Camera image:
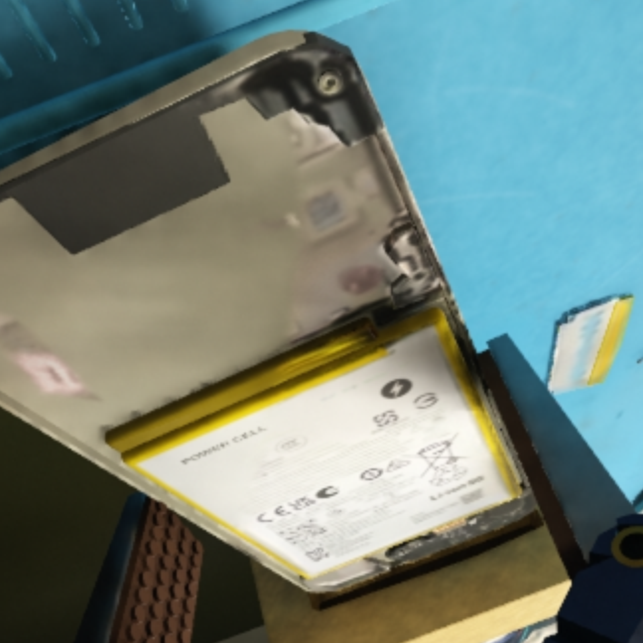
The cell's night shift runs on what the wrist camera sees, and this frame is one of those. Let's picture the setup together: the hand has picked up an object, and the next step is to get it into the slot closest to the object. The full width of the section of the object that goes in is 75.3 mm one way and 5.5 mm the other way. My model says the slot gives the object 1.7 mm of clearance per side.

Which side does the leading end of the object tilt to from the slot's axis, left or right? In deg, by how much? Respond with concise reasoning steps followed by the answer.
Leading end at (424, 550)
50 mm back along its center line: (373, 492)
If it were straight, that would be at (407, 484)
The difference has a component of 34.4 px left
At about 3.96 px/mm, that's 34.4 / 3.96 = 8.7 mm
Its back end leans asin(8.7 / 50) = 10° that way, so its leading end points right
=> 10 degrees right
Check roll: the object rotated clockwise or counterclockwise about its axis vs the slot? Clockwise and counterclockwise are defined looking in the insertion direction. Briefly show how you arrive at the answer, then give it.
Across its leading end, its midline runs from (329, 587) to (523, 511)
Matched to the slot, that would run from (330, 592) to (521, 507)
So it's rolled about 3° clockwise
=> Clockwise
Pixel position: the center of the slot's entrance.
(426, 559)
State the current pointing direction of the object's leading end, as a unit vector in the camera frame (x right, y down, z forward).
[0.33, 0.51, 0.80]
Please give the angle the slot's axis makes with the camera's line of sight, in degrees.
19
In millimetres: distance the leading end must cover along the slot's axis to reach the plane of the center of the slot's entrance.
8.8 mm
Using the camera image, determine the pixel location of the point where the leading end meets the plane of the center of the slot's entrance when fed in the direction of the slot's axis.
(427, 559)
